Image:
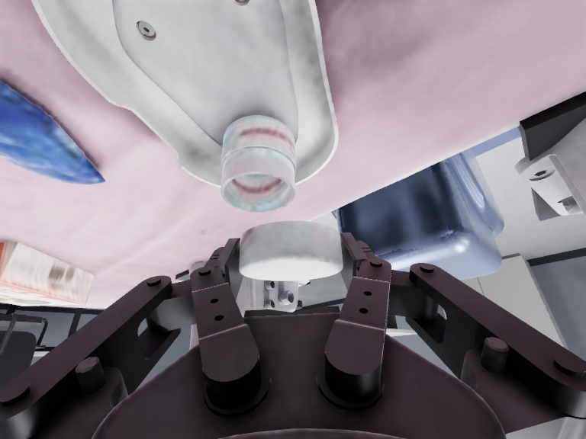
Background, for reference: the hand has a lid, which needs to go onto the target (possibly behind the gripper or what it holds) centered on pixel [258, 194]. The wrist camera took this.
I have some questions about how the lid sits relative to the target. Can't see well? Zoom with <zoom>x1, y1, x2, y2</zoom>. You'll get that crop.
<zoom>160, 70, 420, 330</zoom>
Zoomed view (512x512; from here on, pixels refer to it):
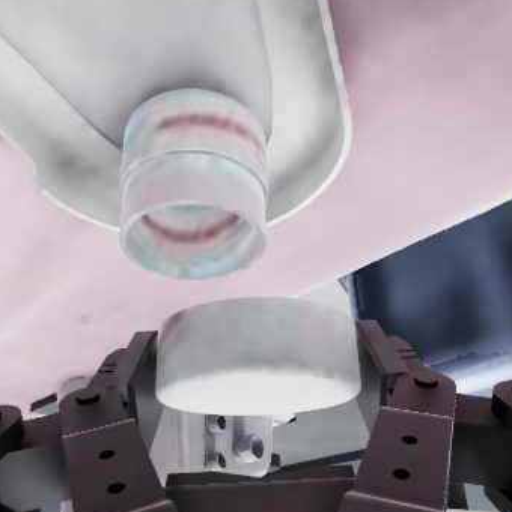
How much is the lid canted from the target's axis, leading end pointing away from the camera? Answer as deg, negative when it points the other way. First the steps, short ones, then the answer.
If it were straight, the lid would be seen about 67° from end-on
It's seen about 72° from end-on
Its rear end leans 72 - 67 = 5° farther from the camera, so its leading end points closer to the camera
Answer: -5
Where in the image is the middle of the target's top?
[193, 245]
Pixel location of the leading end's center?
[256, 332]
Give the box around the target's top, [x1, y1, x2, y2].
[120, 201, 265, 280]
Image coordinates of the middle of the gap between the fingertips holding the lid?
[258, 360]
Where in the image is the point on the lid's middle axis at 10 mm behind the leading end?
[257, 366]
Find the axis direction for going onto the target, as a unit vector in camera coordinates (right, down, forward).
[-0.04, -0.89, 0.46]
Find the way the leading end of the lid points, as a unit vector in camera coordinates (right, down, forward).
[-0.03, -0.92, 0.38]
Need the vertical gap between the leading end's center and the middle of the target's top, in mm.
30.4
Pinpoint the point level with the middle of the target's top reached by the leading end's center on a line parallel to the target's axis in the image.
[253, 243]
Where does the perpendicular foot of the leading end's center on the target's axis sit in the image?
[192, 335]
